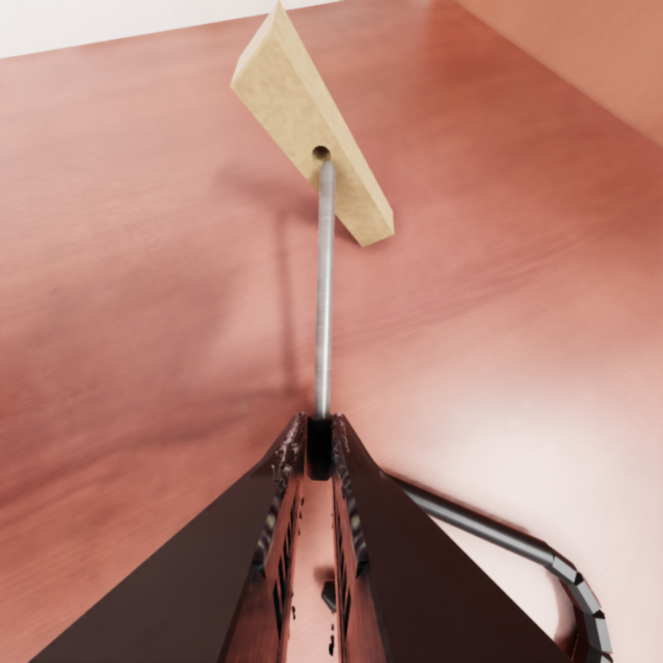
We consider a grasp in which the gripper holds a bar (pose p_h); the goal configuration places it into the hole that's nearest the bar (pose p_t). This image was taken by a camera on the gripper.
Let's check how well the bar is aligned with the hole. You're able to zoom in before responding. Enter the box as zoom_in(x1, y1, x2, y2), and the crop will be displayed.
zoom_in(270, 120, 390, 240)
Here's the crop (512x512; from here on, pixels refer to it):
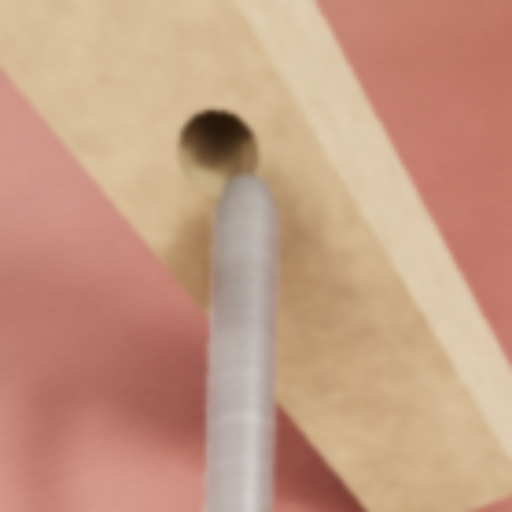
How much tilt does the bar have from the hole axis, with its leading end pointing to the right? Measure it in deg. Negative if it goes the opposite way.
-3
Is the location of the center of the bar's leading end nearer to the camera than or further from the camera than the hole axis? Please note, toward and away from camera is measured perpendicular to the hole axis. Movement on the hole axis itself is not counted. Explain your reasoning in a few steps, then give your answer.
Leading end at (247, 192), hole at (218, 154)
Gap along the axis ≈ 3.0 mm
Pushed straight in, it lands at (248, 172)
Its miss has a component of 13.2 px further from the camera
Scale that way ≈ 10.05 px/mm
Offset = 13.2 / 10.05 = 1.3 mm
Final answer: Further
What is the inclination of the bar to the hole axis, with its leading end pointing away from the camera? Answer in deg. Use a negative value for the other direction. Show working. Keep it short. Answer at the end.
If it were straight, the bar would be seen about 34° from end-on
It's seen about 50° from end-on
Its back end leans 50 - 34 = 16° further from the camera, so its leading end points nearer to the camera
Final answer: -16
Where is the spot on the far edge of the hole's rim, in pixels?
(215, 196)
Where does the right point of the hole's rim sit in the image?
(258, 160)
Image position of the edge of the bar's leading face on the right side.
(275, 194)
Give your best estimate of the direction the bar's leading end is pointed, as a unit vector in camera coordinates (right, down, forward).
[0.02, -1.00, 0.06]
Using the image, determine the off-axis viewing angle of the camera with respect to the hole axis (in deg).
33°
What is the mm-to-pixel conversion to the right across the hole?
9.7
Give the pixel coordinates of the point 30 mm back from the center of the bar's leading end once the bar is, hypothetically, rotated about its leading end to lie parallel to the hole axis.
(232, 412)
